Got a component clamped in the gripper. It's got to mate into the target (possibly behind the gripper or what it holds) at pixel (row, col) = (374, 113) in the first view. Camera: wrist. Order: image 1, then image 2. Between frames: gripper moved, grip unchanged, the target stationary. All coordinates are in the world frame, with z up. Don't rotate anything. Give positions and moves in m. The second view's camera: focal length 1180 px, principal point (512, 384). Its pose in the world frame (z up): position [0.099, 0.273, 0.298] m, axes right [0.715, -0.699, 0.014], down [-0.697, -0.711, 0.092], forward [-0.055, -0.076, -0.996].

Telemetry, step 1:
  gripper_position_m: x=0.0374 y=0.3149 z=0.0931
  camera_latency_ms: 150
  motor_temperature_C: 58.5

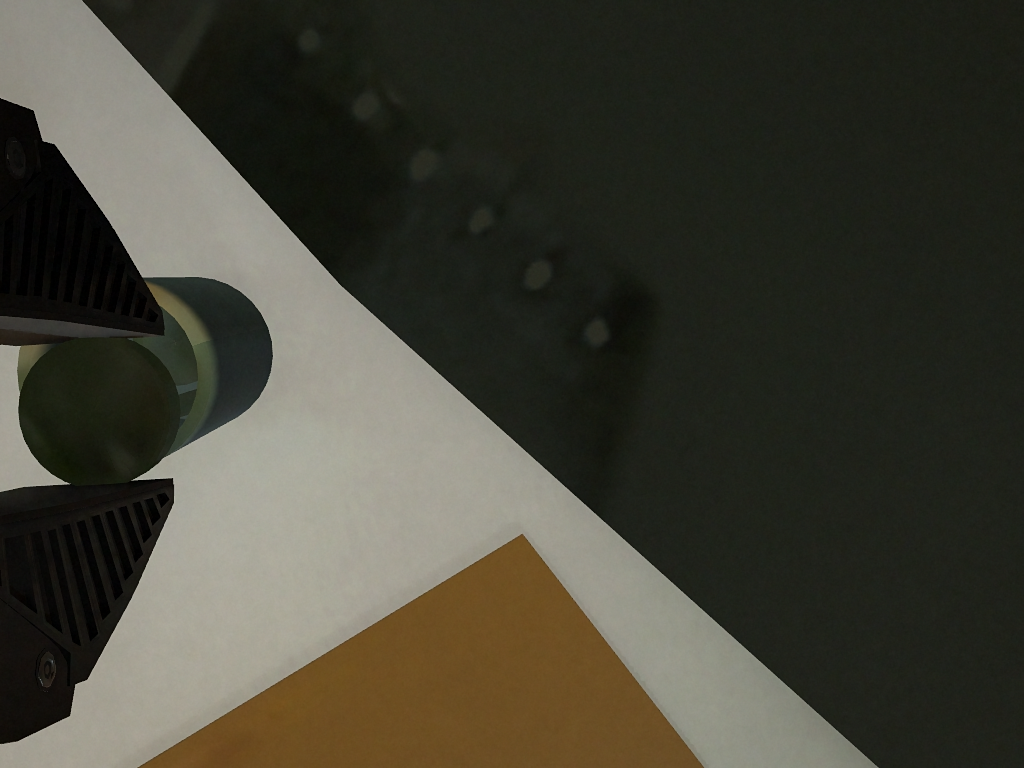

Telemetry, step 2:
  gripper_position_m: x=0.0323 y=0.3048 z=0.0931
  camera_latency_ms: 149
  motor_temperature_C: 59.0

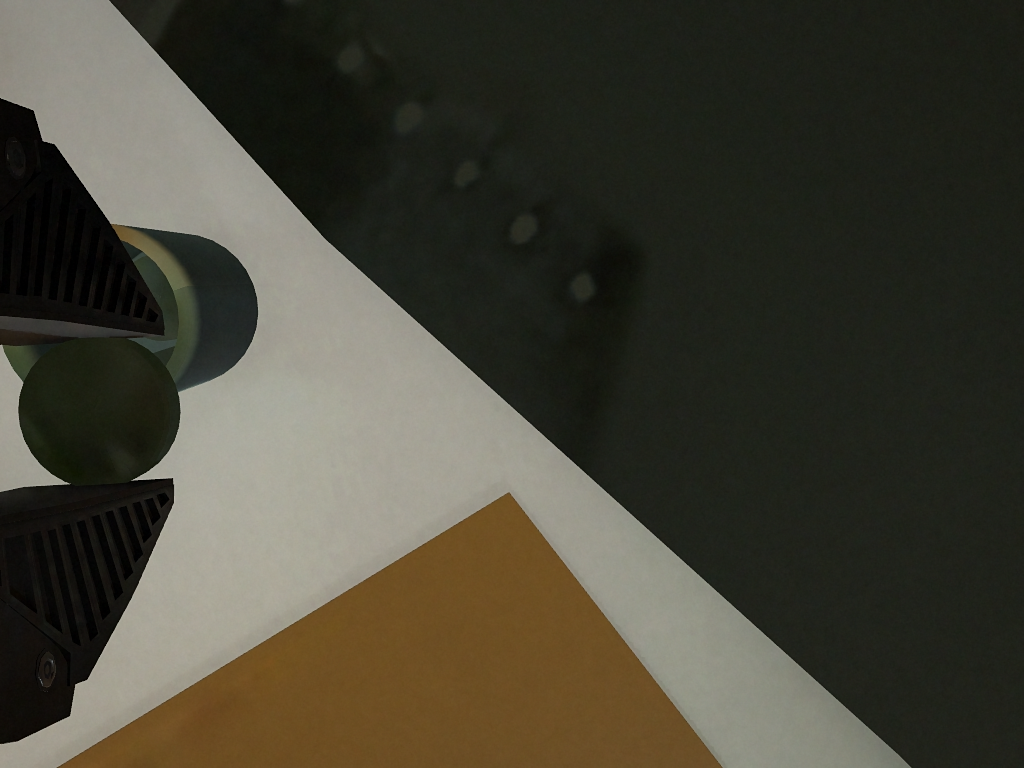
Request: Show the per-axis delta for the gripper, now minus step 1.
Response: x=-0.0051 y=-0.0101 z=0.0000

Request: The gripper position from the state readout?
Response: x=0.0323 y=0.3048 z=0.0931

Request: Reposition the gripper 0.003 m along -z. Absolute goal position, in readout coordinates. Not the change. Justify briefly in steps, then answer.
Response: Now at x=0.0323 y=0.3048 z=0.0931
Move by x=0.0000 y=0.0000 z=-0.0030
x: 0.0323 + 0.0000 = 0.0323
y: 0.3048 + 0.0000 = 0.3048
z: 0.0931 - 0.0030 = 0.0901
So: x=0.0323 y=0.3048 z=0.0901

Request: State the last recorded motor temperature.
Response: 59.0 C
